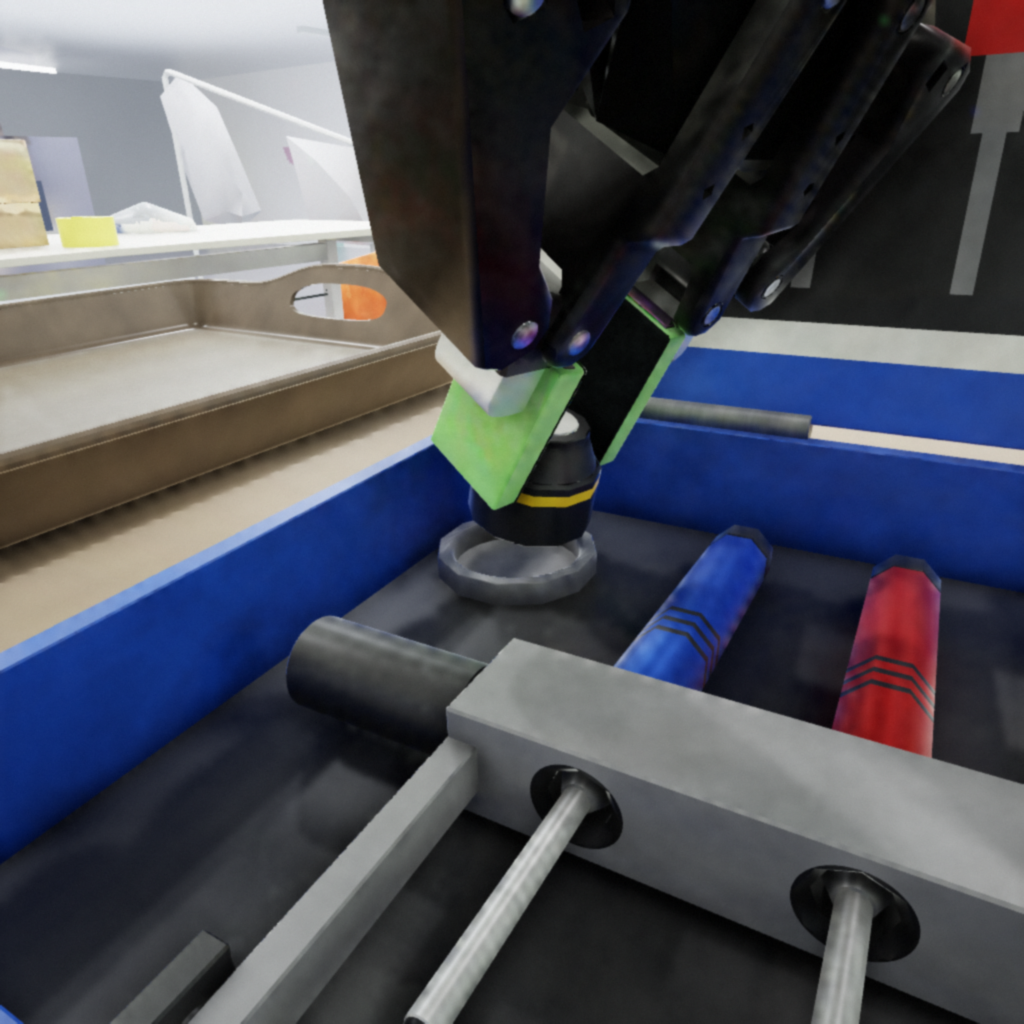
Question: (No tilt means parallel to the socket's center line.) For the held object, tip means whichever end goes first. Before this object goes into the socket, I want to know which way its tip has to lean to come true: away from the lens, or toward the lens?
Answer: Toward the lens
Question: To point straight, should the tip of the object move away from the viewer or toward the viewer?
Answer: toward
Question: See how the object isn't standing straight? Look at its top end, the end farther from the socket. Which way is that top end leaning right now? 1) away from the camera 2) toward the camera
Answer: 2
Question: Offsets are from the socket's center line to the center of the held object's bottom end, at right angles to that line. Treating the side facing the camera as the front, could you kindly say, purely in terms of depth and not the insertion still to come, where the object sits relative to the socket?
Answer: In front of it
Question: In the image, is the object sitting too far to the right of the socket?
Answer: Yes
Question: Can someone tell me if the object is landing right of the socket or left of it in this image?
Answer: It's landing right of it.
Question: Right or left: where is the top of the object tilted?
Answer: right
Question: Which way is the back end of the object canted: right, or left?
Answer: It's canted right.
